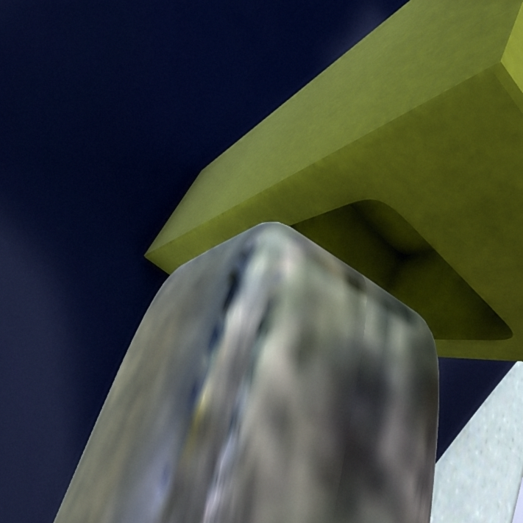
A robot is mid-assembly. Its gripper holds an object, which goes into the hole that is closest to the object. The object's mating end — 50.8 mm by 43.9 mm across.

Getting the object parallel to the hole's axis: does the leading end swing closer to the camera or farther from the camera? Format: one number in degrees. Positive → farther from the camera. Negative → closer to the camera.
0

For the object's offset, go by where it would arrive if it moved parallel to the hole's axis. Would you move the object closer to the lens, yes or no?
No

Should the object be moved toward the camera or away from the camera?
away from the camera

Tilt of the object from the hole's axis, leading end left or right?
left

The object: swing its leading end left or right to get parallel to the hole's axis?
right

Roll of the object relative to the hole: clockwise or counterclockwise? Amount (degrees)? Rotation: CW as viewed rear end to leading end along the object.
0°

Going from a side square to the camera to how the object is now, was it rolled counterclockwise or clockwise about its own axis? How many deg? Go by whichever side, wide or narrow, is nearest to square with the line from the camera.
35° clockwise
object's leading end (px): (299, 284)
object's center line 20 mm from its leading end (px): (276, 371)
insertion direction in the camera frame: [0.45, -0.82, 0.36]
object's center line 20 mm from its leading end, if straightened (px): (259, 365)
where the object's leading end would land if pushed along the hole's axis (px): (327, 227)
